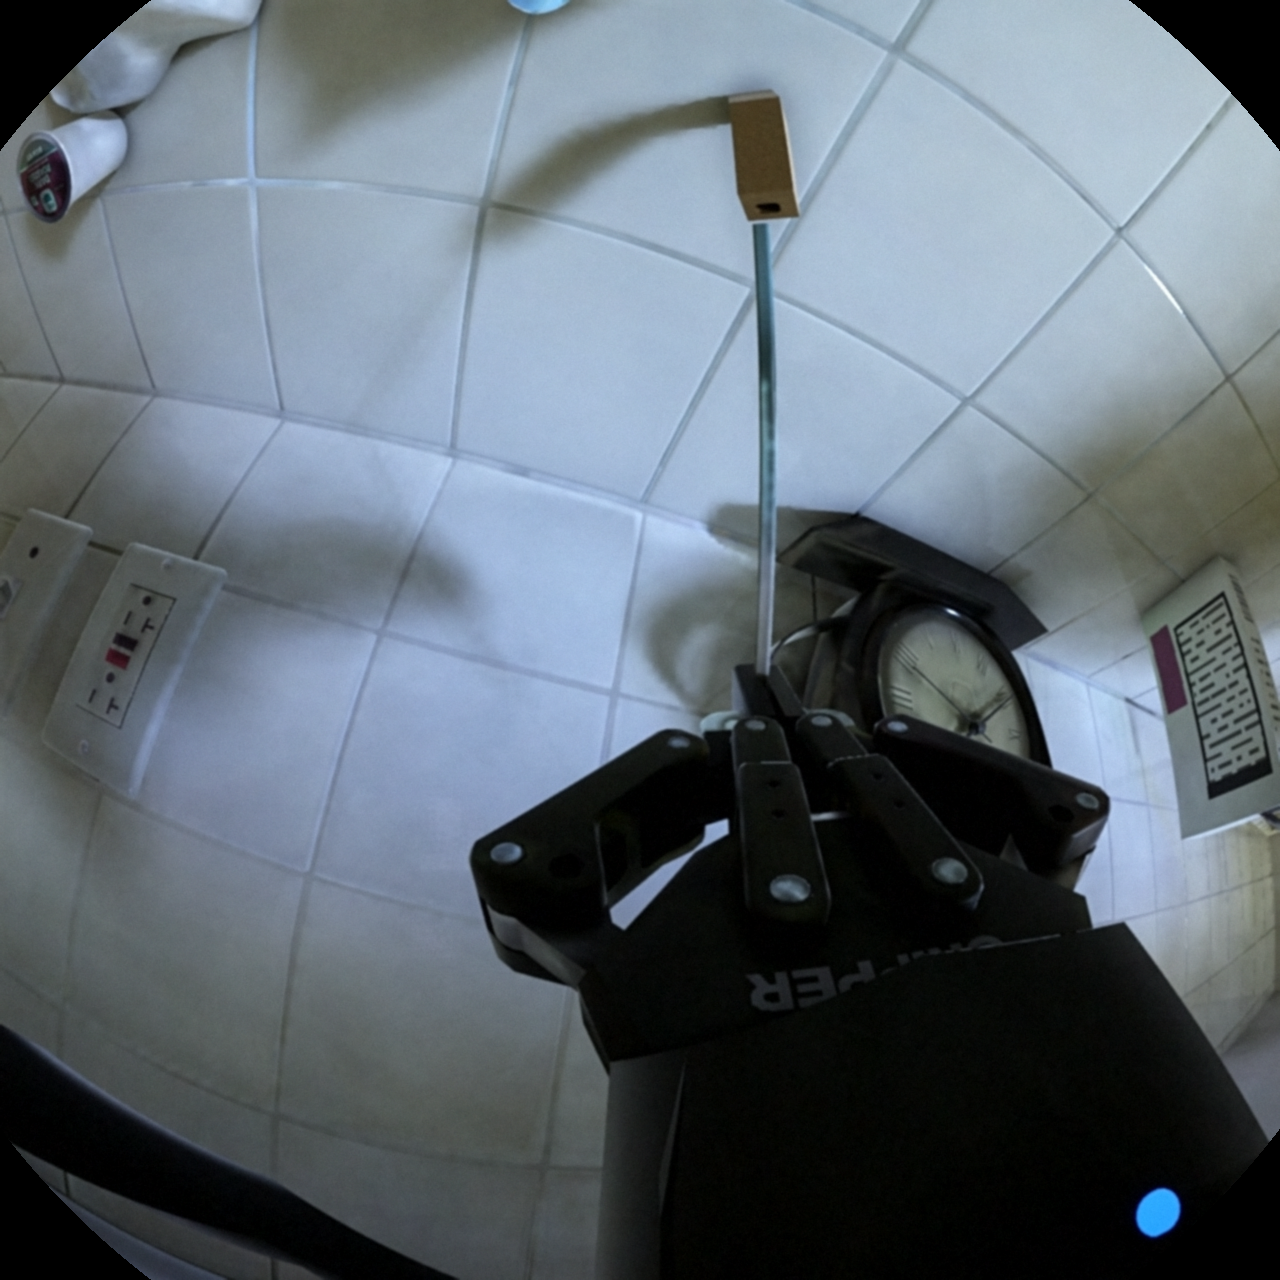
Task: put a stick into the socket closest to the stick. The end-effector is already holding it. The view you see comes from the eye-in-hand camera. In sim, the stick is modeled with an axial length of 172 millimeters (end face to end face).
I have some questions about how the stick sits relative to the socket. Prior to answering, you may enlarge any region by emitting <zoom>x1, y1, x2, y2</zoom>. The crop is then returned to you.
<zoom>680, 160, 850, 330</zoom>
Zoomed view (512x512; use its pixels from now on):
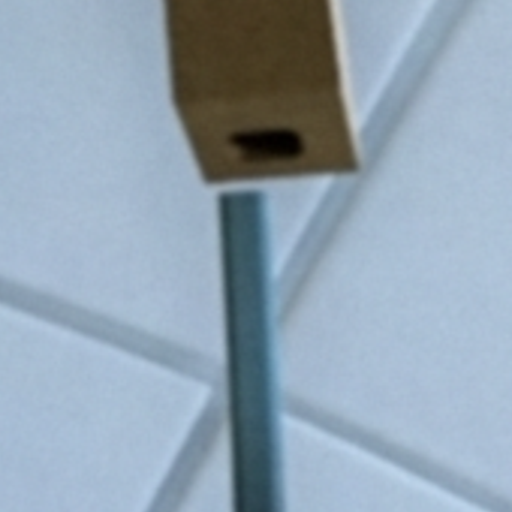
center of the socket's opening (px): (264, 146)
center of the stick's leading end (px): (243, 196)
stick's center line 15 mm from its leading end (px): (252, 349)
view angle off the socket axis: 54 degrees
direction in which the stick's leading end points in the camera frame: [-0.03, -0.93, -0.35]
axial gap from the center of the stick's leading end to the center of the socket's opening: 7.0 mm
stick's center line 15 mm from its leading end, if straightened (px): (254, 335)
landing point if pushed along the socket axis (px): (238, 135)

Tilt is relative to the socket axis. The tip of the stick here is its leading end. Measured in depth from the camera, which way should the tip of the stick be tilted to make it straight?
Away from the camera

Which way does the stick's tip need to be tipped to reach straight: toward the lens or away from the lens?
Away from the lens, by 12°.

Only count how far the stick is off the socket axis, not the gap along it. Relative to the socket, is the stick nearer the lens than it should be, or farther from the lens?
Nearer
